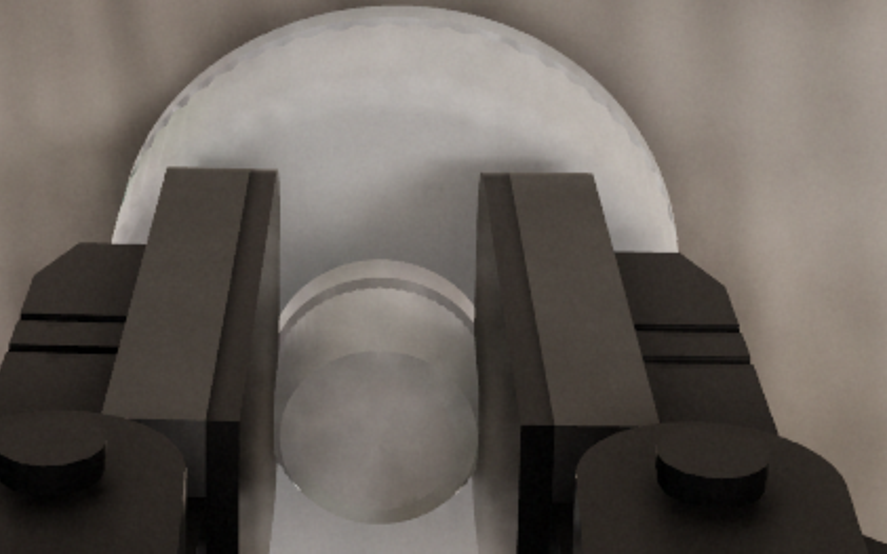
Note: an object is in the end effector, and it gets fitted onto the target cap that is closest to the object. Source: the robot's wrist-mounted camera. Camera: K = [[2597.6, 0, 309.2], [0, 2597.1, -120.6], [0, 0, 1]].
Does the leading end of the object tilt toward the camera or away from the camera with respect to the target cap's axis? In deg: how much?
Away, 2°
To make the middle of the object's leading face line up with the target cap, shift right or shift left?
Right
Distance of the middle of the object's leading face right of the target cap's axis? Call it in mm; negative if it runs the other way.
-1
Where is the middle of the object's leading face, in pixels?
(379, 358)
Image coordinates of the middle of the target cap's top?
(390, 351)
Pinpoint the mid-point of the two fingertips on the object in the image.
(377, 367)
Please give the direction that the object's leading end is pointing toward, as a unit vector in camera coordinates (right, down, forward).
[0.04, -0.30, 0.95]
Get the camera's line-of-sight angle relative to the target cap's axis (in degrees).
29°
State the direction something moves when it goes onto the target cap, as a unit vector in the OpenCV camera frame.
[0.05, -0.32, 0.94]
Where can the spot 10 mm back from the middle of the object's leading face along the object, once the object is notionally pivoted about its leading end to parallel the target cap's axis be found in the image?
(375, 440)
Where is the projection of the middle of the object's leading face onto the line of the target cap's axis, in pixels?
(389, 360)
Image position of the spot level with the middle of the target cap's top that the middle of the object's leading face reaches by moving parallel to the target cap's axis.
(380, 348)
